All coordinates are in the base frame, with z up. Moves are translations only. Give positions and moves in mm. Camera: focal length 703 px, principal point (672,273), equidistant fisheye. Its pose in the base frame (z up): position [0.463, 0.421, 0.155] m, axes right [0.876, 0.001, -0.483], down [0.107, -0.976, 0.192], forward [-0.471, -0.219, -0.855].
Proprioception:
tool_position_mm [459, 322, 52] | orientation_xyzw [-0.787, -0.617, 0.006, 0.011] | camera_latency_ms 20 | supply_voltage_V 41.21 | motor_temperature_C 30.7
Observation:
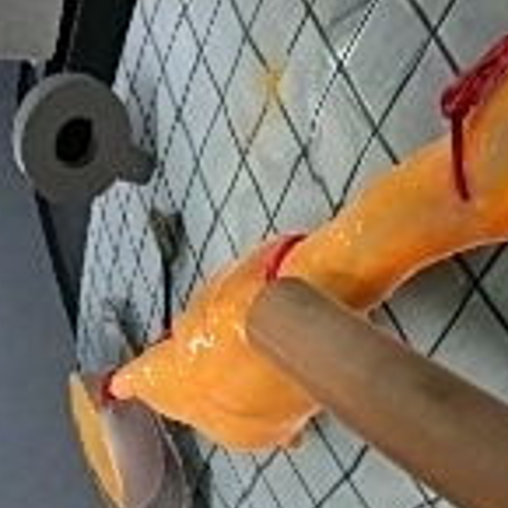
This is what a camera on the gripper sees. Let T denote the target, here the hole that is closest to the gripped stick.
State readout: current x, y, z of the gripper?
[459, 322, 52]

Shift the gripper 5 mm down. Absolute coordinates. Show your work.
Now at [459, 322, 52]
Move by [0, 0, -5]
x: 459 + 0 = 459
y: 322 + 0 = 322
z: 52 - 5 = 47
Answer: [459, 322, 47]
